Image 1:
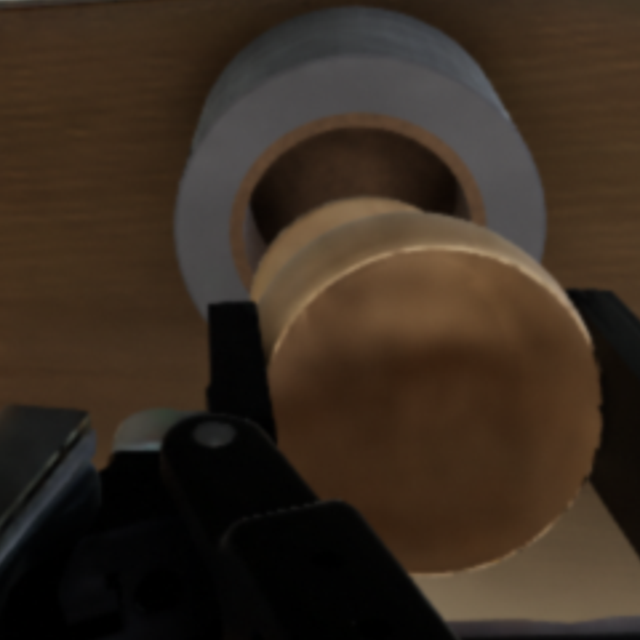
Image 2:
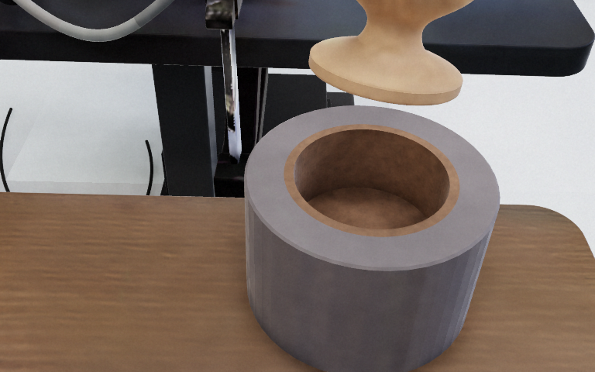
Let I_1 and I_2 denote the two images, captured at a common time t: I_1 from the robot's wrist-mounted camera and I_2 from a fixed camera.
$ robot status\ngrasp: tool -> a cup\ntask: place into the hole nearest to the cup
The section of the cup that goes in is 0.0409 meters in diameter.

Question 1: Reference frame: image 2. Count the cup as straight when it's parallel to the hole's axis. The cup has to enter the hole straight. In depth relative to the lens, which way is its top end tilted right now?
Away from the lens

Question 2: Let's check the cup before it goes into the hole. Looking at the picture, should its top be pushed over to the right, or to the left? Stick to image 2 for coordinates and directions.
Left

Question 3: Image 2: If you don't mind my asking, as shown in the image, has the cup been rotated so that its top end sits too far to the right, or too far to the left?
Its top end sits 5° too far to the right.
